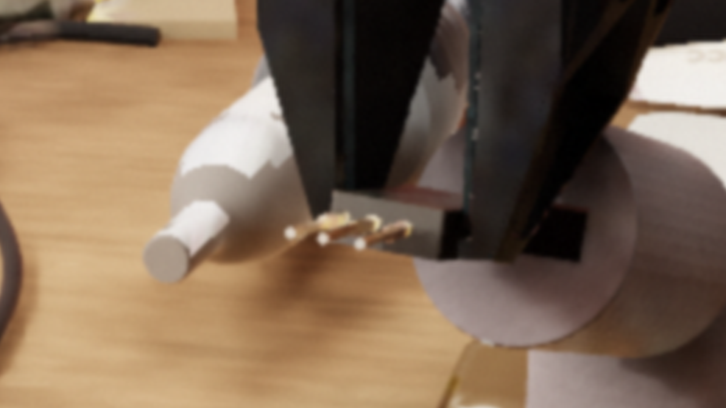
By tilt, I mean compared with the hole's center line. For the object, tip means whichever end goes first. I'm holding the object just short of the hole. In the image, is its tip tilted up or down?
Up

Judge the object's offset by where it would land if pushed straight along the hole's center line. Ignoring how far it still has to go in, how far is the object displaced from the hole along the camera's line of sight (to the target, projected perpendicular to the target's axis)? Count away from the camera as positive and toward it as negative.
+3.5 mm

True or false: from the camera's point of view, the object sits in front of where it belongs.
False
